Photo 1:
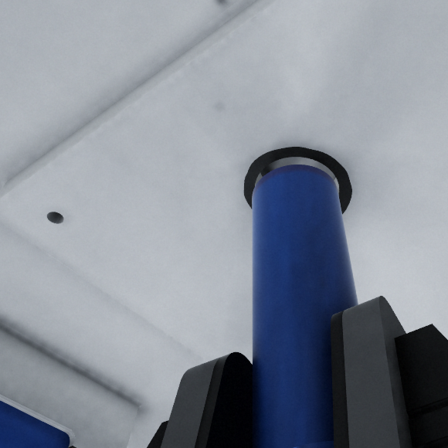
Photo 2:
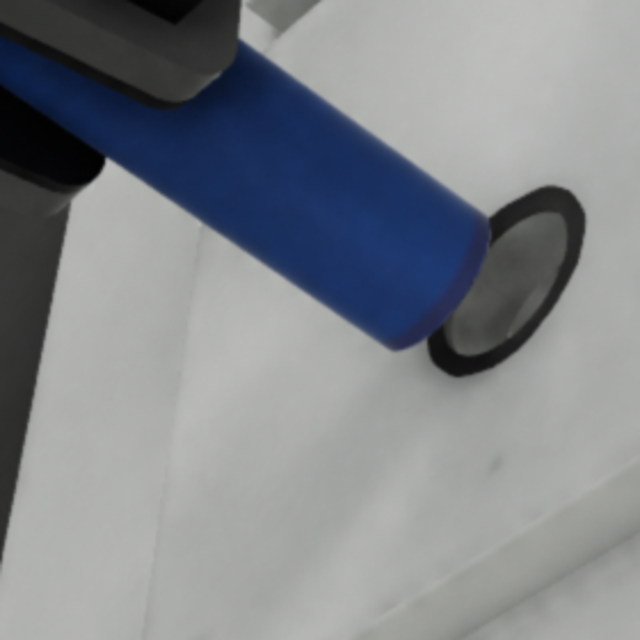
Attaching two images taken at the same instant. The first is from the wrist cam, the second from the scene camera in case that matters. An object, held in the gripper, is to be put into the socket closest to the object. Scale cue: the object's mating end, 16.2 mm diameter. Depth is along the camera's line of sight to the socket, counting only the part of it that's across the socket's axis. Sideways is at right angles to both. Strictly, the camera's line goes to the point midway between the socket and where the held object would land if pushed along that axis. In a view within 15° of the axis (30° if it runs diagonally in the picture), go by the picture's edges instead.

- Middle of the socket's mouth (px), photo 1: [297, 190]
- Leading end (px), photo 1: [295, 195]
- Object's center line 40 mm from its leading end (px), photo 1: [315, 399]
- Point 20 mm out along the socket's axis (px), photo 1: [291, 265]
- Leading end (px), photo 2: [439, 284]
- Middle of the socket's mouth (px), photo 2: [504, 280]
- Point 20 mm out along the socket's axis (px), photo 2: [356, 173]
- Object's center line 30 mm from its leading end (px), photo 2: [194, 110]
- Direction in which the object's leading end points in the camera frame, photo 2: [0.78, 0.52, 0.34]
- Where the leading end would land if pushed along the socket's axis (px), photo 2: [486, 317]
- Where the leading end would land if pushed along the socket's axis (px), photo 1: [296, 174]
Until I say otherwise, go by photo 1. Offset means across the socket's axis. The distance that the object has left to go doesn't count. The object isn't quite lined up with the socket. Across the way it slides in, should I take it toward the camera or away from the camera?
away
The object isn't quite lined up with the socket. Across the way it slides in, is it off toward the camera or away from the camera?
toward
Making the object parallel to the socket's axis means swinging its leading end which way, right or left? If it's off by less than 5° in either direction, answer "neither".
Right
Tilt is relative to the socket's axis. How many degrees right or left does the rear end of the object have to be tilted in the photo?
7° left.
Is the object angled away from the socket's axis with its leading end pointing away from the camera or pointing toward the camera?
Toward
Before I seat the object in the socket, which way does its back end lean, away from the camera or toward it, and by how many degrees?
Away from the camera, by 2 degrees.
